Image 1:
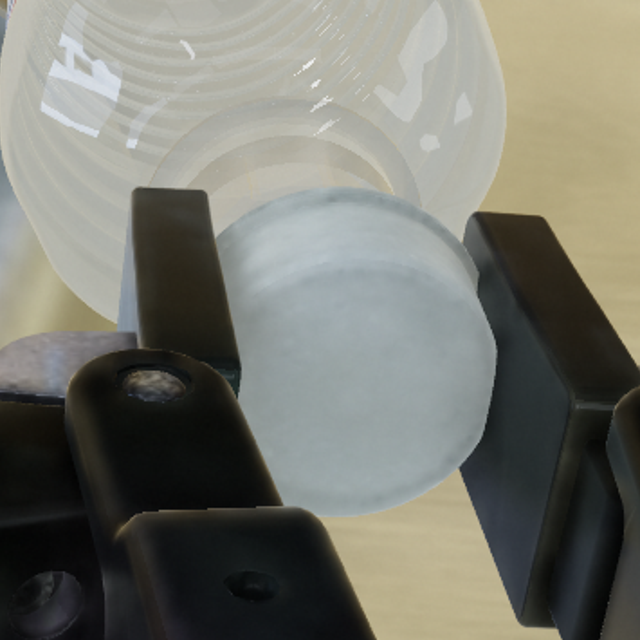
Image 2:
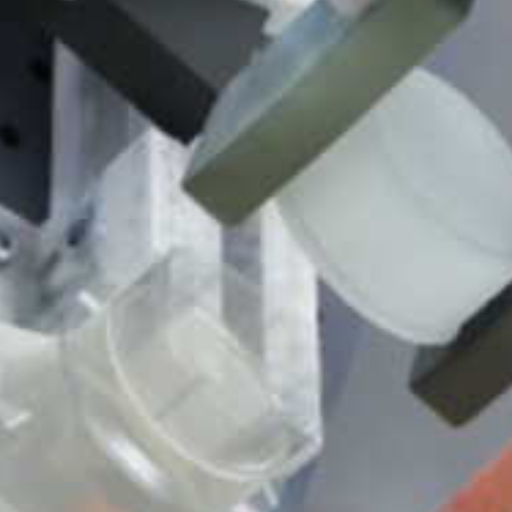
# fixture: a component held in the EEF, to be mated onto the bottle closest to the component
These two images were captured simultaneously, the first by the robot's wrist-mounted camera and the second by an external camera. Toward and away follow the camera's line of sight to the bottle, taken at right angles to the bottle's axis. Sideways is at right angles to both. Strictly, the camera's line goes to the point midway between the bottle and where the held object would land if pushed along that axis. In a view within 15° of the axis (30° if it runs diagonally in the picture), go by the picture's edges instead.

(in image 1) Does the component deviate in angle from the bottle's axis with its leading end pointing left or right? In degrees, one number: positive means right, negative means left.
0
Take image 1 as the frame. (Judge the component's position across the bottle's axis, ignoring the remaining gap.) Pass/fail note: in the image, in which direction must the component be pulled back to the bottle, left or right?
Left
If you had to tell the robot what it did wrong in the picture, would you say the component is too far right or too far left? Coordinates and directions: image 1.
I'd say it's too far right.
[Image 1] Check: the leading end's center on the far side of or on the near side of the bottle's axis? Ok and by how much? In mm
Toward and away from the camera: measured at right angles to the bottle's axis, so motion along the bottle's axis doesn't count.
Near side, 3 mm
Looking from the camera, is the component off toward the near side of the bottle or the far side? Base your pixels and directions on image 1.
Near side
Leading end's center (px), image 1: (328, 329)
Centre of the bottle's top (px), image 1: (292, 278)
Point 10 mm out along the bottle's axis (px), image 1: (304, 323)
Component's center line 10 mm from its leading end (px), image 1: (345, 382)
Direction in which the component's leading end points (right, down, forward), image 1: [-0.02, -0.44, 0.90]
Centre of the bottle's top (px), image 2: (245, 342)
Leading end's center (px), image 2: (371, 229)
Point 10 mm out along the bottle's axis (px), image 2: (307, 288)
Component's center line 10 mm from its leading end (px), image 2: (436, 173)
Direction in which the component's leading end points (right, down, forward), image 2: [-0.65, 0.52, 0.55]
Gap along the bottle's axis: 18 mm
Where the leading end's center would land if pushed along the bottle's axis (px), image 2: (257, 328)
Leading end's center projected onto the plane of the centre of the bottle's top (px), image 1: (304, 246)
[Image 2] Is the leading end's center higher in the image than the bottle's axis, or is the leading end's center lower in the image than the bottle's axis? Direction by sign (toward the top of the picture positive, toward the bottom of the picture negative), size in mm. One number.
0
